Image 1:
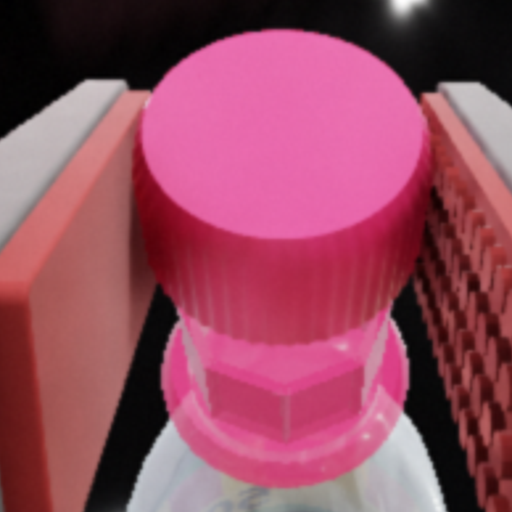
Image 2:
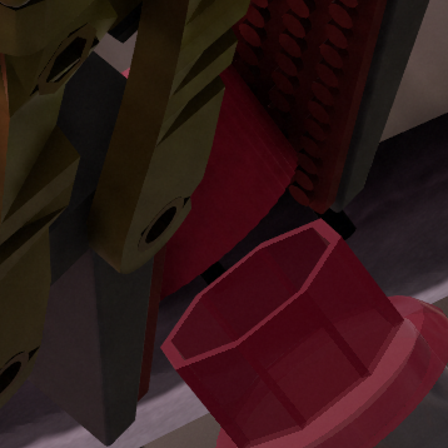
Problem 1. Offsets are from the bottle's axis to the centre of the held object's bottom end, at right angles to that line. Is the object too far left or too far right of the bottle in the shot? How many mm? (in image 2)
Left, 1.5 mm
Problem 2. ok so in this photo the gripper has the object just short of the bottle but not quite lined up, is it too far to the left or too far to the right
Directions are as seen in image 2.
too far to the left
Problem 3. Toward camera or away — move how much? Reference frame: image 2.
3.3 mm toward the camera.
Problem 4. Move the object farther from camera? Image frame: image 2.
No
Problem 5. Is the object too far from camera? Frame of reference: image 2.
Yes
